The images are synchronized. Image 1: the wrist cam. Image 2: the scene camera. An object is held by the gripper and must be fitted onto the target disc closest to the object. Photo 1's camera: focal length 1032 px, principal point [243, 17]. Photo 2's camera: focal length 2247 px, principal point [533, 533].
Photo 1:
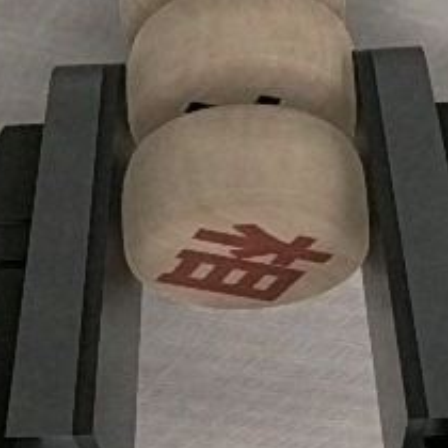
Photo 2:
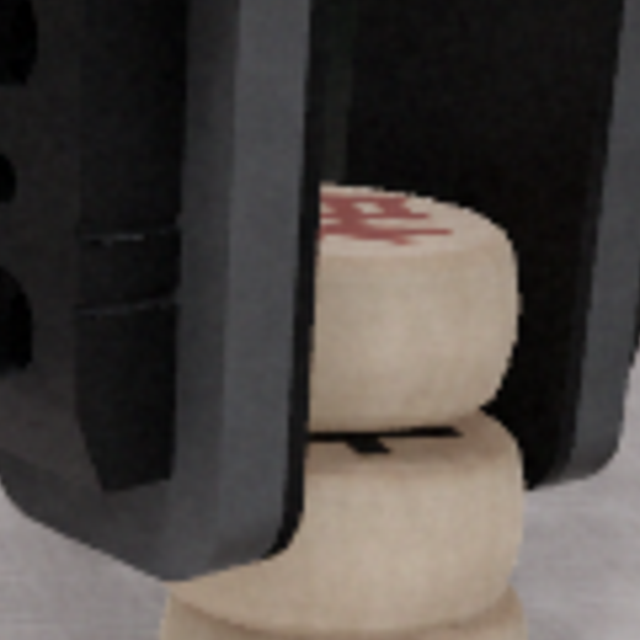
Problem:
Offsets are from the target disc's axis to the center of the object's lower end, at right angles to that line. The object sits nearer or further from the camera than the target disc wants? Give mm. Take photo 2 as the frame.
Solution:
Further, 2.1 mm.
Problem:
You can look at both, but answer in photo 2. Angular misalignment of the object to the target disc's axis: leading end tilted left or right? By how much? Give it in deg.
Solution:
left, 1°
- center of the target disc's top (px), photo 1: [245, 133]
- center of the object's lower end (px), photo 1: [243, 164]
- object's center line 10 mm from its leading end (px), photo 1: [247, 254]
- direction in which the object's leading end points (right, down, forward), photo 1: [-0.04, -0.76, 0.64]
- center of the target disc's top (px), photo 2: [340, 422]
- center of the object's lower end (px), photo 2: [320, 381]
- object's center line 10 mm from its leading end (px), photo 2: [330, 229]
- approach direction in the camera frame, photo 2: [-0.08, 0.94, 0.32]
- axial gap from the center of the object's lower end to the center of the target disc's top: 2.1 mm
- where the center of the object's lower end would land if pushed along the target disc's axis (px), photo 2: [319, 412]
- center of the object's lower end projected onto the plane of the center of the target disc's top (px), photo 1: [242, 147]
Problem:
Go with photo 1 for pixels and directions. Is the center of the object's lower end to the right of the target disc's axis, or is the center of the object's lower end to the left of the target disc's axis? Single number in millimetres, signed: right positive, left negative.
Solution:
-0.4
